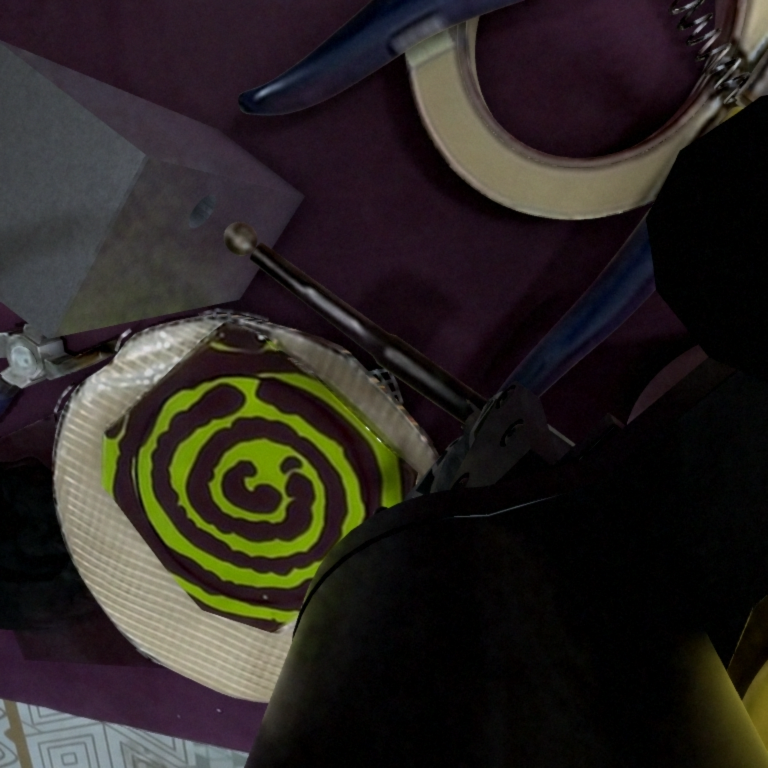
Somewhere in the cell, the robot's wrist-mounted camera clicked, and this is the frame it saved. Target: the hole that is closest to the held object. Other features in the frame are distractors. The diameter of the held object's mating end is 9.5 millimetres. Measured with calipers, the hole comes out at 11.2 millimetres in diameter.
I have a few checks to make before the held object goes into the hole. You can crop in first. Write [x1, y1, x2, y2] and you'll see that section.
[190, 130, 360, 300]
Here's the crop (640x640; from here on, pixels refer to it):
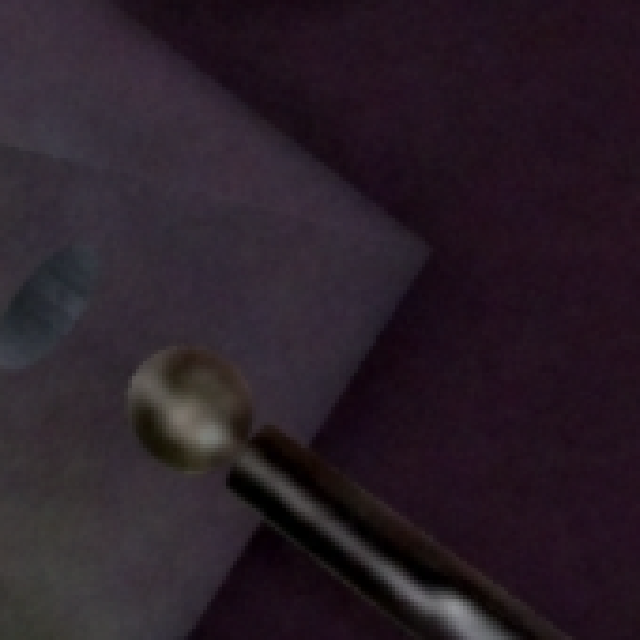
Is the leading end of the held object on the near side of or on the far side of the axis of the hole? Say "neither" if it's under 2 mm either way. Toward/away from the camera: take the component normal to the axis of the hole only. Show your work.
Leading end at [138, 370], hole at [47, 307]
Gap along the axis ≈ 7.2 mm
Pushed straight in, it lands at [63, 313]
Its miss has a component of 16.5 px to the far side
Scale that way ≈ 5.71 px/mm
Offset = 16.5 / 5.71 = 2.9 mm
So: Far side
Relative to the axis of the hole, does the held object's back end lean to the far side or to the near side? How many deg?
12° to the far side
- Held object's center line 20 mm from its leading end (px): [356, 530]
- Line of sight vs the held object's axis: 81°
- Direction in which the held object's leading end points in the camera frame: [-0.80, -0.57, -0.19]
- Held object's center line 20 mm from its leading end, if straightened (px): [345, 530]
